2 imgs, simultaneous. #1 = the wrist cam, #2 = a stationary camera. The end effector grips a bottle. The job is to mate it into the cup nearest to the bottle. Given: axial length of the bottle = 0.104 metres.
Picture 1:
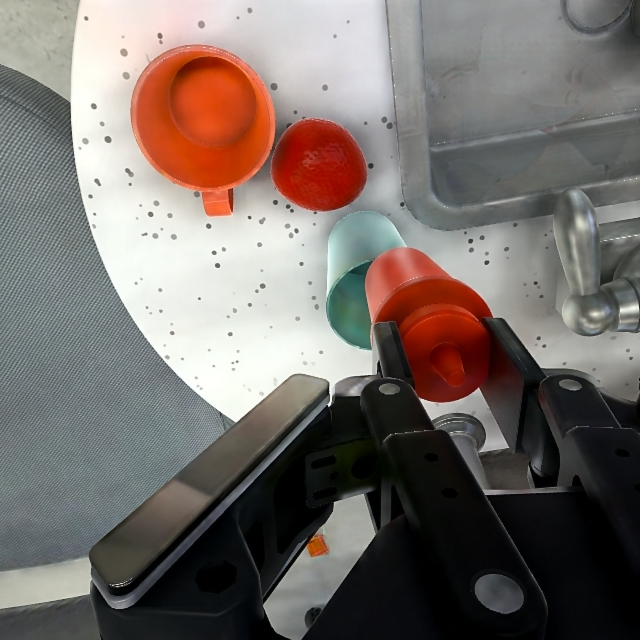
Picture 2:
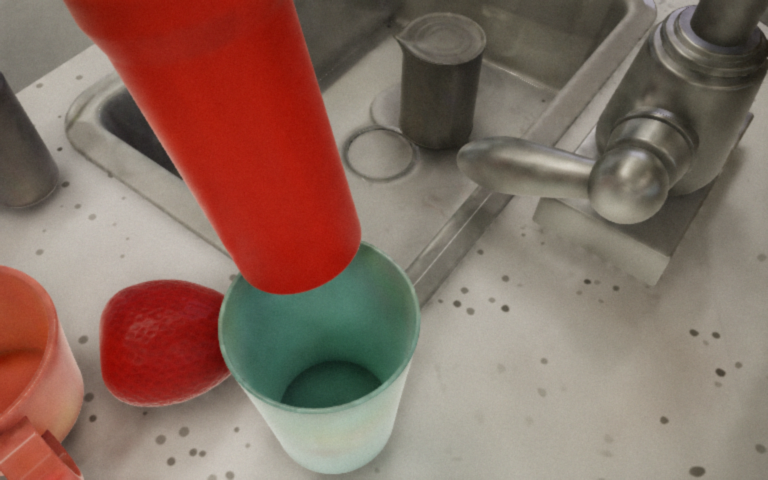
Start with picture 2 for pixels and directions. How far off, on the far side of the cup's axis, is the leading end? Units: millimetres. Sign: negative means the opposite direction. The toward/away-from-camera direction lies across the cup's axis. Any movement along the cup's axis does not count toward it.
+16.4
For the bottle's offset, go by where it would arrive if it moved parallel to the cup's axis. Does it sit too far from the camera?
Yes.
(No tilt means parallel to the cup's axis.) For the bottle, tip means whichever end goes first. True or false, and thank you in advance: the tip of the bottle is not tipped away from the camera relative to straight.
True
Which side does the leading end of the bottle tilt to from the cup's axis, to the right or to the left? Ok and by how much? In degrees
11° right
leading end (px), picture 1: (401, 282)
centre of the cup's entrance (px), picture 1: (380, 306)
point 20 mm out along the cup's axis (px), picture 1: (387, 331)
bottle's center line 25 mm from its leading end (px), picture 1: (410, 298)
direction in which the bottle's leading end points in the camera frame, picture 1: [0.00, -0.29, 0.96]
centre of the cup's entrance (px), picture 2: (319, 315)
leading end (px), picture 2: (301, 247)
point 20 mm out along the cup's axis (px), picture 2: (312, 270)
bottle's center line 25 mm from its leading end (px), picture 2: (267, 171)
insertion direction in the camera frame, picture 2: [-0.01, 0.58, 0.82]
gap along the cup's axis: 5.5 mm
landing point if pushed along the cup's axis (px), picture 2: (303, 260)
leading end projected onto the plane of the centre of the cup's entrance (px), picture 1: (399, 276)
